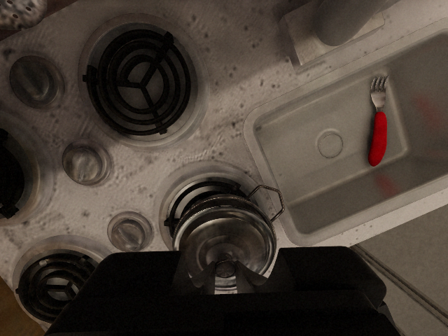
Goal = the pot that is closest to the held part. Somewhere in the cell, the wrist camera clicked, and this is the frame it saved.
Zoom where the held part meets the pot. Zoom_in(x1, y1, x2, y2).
zoom_in(160, 156, 340, 336)
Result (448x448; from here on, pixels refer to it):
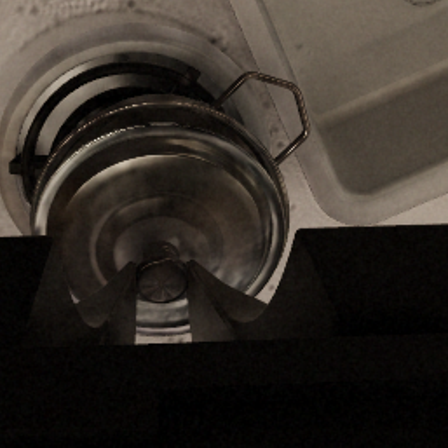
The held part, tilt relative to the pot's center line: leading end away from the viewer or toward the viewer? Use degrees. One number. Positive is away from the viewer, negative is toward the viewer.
-5
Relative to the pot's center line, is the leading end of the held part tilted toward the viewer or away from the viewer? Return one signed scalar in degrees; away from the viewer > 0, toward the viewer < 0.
-5
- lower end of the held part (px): [160, 235]
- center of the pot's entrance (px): [160, 224]
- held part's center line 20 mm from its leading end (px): [161, 280]
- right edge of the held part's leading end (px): [284, 229]
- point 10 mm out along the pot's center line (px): [161, 242]
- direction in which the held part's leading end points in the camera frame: [-0.02, -0.25, 0.97]
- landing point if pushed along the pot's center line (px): [159, 223]
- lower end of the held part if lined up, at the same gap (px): [161, 237]
